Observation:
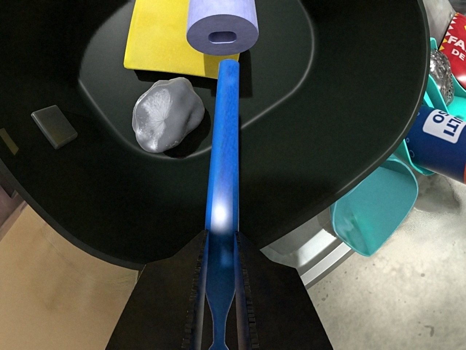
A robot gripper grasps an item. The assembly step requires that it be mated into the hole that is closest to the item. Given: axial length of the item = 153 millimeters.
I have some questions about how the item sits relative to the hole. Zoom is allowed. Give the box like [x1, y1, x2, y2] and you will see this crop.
[160, 0, 280, 120]
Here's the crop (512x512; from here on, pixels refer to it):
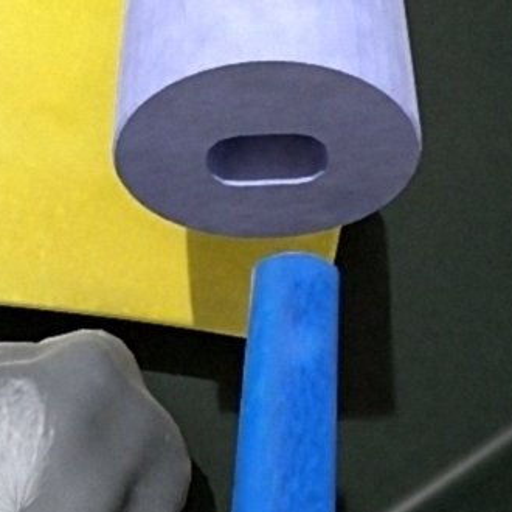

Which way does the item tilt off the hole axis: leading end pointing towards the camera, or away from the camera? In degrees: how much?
away, 4 degrees

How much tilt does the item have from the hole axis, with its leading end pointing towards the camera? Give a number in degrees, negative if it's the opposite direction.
-4
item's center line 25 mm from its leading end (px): (286, 475)

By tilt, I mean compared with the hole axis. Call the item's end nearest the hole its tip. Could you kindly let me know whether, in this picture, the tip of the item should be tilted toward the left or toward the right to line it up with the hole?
The tip should be tilted toward the left.

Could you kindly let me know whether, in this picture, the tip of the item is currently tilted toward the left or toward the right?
The tip is tilted toward the right.
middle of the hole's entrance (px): (267, 160)
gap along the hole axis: 13.8 mm
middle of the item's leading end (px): (296, 261)
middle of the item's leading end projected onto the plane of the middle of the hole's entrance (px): (292, 161)
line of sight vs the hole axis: 52 degrees
